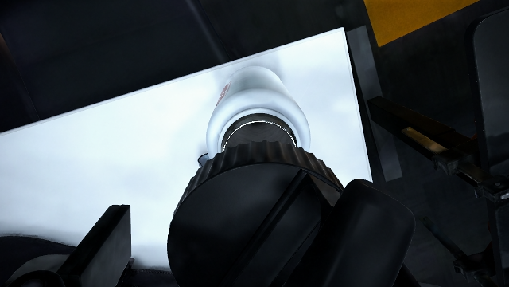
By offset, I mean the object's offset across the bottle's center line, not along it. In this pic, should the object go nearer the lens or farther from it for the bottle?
Farther
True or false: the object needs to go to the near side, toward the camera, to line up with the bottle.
False
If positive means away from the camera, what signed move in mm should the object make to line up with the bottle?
+16.3 mm
